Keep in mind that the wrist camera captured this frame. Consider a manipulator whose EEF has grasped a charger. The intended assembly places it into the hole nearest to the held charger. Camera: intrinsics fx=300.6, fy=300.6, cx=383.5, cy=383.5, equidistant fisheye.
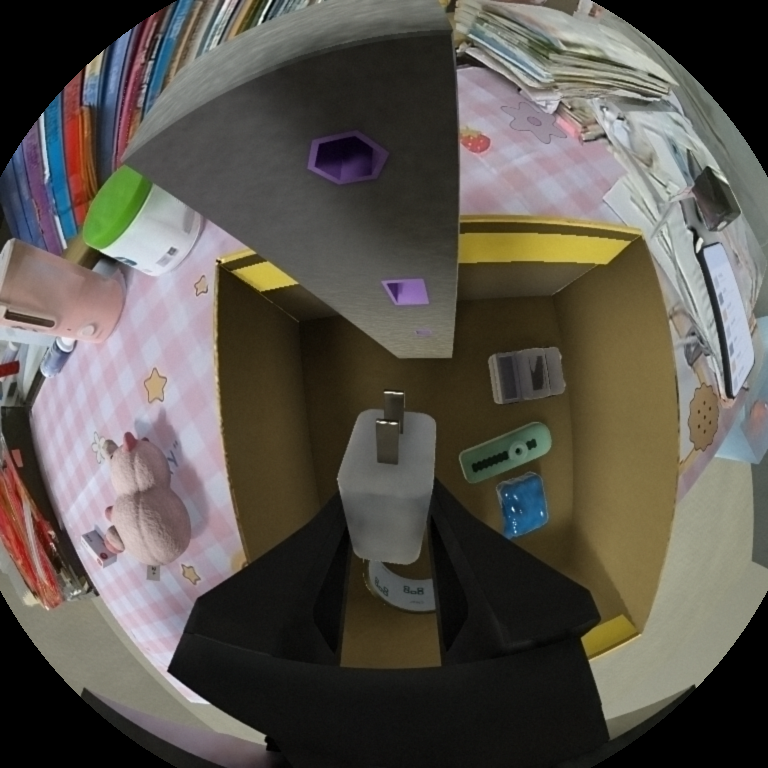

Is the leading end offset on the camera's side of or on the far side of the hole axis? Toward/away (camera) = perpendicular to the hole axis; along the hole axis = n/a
far side
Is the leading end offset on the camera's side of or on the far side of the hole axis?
far side
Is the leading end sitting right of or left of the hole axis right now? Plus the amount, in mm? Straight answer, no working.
4.2 mm left
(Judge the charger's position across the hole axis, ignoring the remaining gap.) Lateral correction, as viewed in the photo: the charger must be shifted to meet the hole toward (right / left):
Right
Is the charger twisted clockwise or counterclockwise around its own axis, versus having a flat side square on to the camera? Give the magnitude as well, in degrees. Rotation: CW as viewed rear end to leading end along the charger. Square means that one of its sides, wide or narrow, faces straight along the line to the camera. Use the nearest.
8° counterclockwise
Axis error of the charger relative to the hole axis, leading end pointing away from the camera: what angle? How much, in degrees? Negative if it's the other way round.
-37
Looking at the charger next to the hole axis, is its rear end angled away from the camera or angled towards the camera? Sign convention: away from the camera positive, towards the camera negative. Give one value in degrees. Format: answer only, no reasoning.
37
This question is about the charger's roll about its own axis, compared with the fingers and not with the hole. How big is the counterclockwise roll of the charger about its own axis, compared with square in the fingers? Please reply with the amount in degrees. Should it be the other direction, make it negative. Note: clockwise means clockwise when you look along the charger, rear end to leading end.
9
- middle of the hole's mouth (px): [407, 293]
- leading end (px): [391, 404]
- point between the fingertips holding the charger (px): [389, 491]
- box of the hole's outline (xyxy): [386, 281, 425, 303]
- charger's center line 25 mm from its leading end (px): [390, 466]
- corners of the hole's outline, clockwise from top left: [386, 283], [420, 281], [425, 302], [397, 303]
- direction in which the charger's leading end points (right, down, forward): [-0.01, -0.82, -0.57]
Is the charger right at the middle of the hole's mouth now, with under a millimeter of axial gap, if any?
no
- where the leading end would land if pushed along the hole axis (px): [392, 296]
